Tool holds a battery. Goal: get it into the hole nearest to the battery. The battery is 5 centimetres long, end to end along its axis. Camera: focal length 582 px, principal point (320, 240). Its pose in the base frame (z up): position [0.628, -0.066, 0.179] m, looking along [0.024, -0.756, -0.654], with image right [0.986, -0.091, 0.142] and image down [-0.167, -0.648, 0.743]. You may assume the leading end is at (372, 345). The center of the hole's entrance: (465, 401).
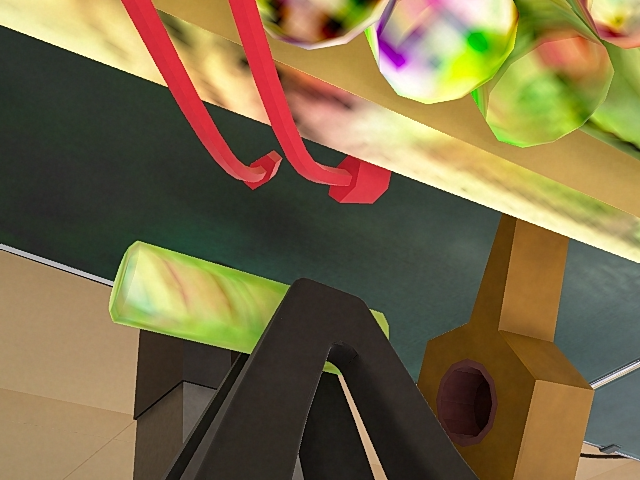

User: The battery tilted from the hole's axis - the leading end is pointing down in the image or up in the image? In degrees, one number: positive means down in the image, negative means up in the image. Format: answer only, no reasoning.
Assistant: 3
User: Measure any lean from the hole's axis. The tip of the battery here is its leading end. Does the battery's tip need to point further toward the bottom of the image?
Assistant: No
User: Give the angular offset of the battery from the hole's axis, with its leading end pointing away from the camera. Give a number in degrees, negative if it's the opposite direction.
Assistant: -2
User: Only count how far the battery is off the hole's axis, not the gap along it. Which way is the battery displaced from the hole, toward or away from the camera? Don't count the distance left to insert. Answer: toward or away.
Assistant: away
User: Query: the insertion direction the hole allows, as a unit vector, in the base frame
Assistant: [0.81, -0.58, 0.00]
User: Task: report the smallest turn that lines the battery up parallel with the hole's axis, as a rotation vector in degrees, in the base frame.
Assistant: [2, 3, 0]
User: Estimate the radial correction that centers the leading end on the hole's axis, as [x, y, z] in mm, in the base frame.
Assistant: [-2.3, -3.2, 7.0]
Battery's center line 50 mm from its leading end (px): (119, 278)
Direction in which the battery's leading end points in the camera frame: [0.86, 0.29, 0.41]
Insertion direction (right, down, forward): [0.85, 0.24, 0.46]
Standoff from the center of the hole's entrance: 25.4 mm
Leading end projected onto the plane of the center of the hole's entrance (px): (467, 364)
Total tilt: 4°
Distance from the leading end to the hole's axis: 8.0 mm
